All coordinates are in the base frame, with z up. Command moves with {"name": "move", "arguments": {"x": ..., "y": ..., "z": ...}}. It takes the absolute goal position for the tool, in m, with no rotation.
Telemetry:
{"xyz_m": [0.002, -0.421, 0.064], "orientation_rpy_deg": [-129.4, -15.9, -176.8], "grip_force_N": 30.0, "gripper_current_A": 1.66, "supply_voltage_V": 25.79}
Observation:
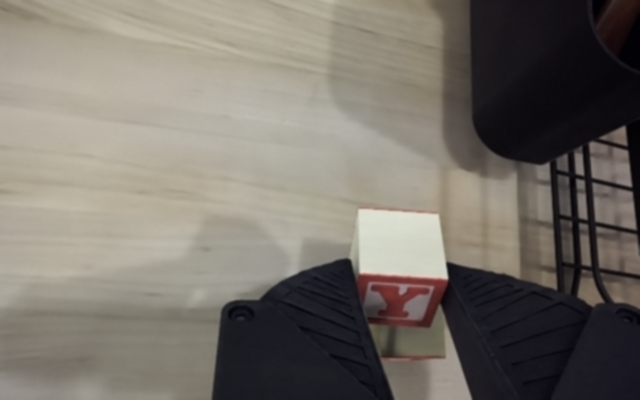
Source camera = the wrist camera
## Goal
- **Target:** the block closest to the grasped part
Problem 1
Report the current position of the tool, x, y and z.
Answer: [0.002, -0.421, 0.064]
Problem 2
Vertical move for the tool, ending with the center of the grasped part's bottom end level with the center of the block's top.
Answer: {"name": "move", "arguments": {"x": 0.002, "y": -0.421, "z": 0.051}}
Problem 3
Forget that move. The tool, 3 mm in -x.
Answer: {"name": "move", "arguments": {"x": -0.001, "y": -0.421, "z": 0.064}}
